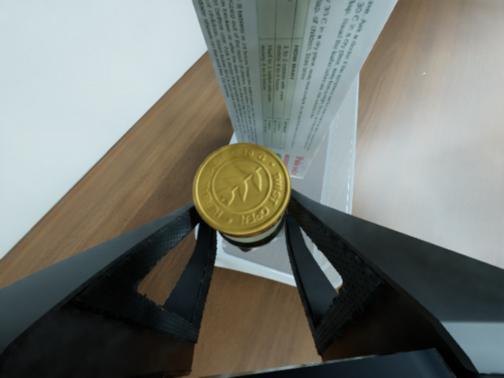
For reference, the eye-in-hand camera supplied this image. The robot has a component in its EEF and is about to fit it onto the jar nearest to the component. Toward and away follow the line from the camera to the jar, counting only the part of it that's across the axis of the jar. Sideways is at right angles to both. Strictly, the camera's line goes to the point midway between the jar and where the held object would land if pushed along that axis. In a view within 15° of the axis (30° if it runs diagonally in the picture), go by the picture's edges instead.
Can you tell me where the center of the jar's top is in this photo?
[246, 203]

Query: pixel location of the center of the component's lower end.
[243, 191]

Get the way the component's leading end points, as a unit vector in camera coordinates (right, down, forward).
[0.06, 0.34, 0.94]

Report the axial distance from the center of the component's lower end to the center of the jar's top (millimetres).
5 mm

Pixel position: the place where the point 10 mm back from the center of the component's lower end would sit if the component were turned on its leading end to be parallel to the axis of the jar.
[239, 182]

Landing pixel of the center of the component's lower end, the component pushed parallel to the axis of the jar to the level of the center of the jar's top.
[245, 195]

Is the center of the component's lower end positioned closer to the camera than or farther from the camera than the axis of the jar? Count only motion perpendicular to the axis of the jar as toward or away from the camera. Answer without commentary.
Farther

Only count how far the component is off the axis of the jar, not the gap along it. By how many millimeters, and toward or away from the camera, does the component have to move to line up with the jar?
4 mm toward the camera.

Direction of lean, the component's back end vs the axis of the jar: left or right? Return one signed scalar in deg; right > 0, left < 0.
1.1
